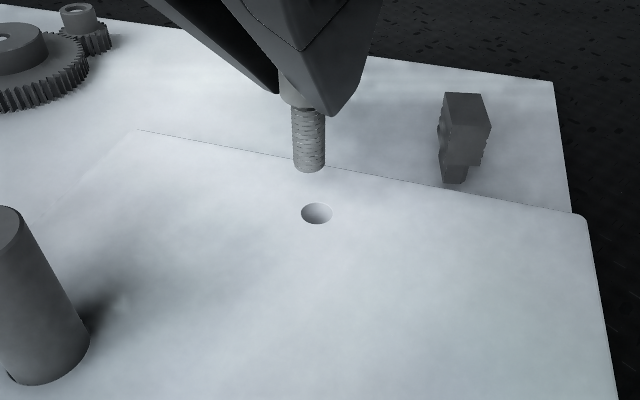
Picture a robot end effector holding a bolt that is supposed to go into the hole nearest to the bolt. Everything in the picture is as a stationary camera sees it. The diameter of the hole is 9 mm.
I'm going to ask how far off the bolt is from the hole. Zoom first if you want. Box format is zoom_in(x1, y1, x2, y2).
zoom_in(230, 40, 430, 240)
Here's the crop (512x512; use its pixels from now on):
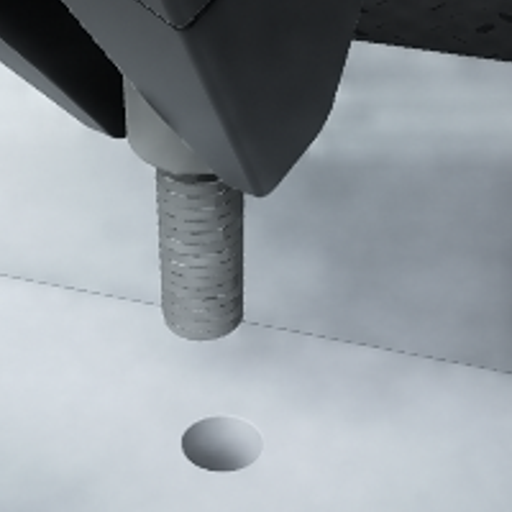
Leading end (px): (202,314)
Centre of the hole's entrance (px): (222,442)
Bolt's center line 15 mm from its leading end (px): (200,187)
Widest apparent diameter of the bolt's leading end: 81 px
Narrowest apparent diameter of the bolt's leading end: 51 px
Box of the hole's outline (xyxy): [182, 415, 262, 470]
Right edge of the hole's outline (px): (262,442)
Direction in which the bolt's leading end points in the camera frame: [0.00, 0.73, 0.68]
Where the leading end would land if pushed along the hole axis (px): (203,451)
